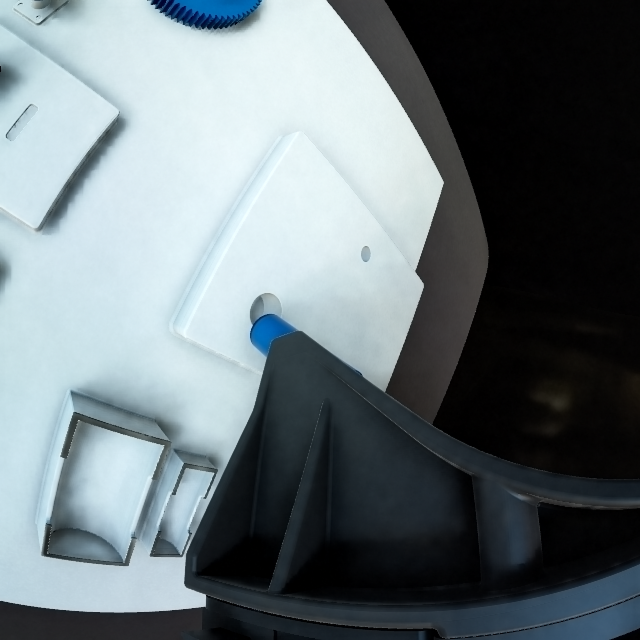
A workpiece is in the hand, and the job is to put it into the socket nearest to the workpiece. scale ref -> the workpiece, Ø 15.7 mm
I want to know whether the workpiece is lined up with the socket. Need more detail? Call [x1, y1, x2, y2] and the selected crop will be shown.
[210, 270, 340, 400]
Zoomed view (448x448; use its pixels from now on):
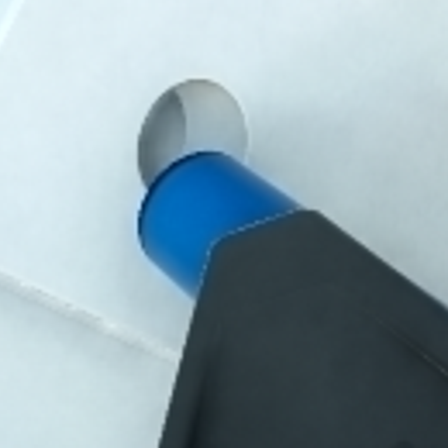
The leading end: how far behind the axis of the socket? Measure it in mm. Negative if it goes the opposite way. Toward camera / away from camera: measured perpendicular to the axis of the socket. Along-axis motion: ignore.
-3
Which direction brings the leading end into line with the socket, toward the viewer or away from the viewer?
away
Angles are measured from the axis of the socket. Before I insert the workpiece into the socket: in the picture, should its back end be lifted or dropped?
Lifted
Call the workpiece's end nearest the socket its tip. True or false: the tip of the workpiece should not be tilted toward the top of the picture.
True
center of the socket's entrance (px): (195, 147)
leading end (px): (196, 212)
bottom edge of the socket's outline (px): (177, 212)
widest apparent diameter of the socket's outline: 136 px
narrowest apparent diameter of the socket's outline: 107 px
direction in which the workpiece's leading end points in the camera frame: [-0.59, -0.35, 0.72]
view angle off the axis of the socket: 37 deg
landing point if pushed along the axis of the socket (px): (160, 201)
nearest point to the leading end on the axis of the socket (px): (232, 156)
